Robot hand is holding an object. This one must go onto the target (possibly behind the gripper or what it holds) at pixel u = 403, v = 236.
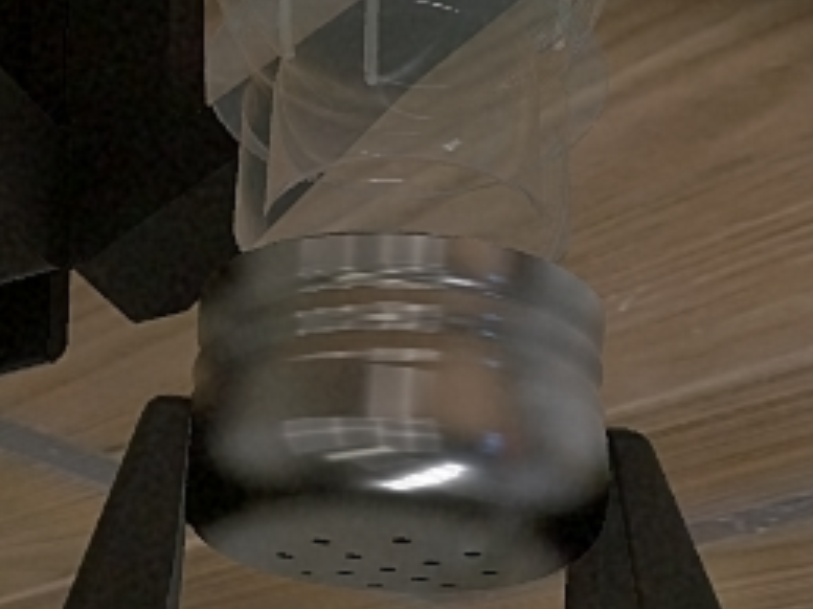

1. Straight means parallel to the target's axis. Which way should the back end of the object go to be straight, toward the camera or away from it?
Toward the camera, by 5.5°.
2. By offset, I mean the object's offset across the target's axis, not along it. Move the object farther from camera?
Yes
